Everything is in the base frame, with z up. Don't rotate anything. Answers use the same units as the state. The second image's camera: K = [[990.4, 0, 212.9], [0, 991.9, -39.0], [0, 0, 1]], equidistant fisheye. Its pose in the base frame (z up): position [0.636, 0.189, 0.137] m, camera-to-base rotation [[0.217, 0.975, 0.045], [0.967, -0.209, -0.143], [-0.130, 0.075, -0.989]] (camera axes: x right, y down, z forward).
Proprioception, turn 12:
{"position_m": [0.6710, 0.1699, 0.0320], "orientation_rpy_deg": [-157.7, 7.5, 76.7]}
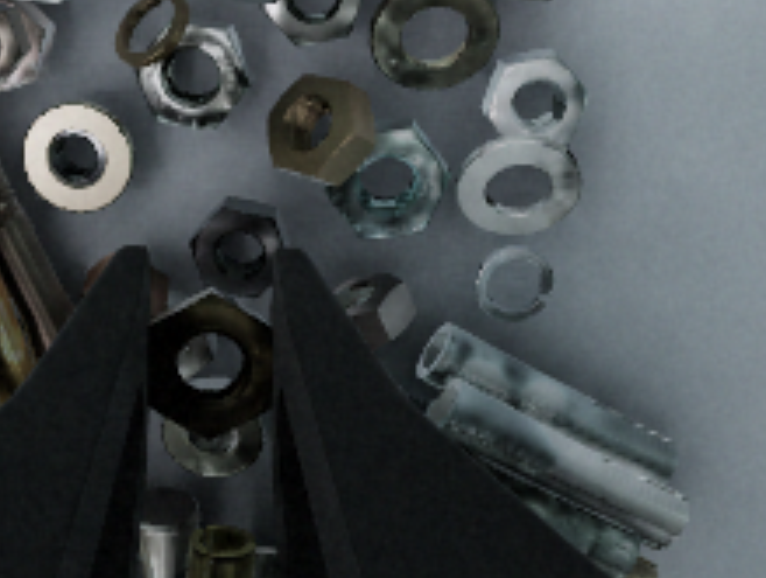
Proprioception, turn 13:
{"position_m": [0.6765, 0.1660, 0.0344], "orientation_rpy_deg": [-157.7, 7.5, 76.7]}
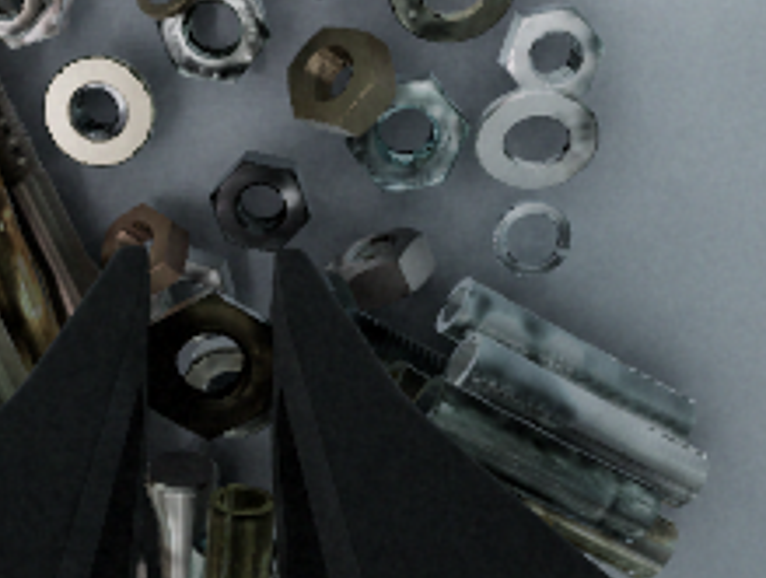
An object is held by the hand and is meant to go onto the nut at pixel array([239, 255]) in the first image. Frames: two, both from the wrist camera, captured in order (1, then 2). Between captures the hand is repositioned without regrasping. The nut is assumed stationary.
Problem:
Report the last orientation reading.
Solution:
[-157.7, 7.5, 76.7]
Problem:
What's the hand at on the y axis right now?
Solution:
0.1660
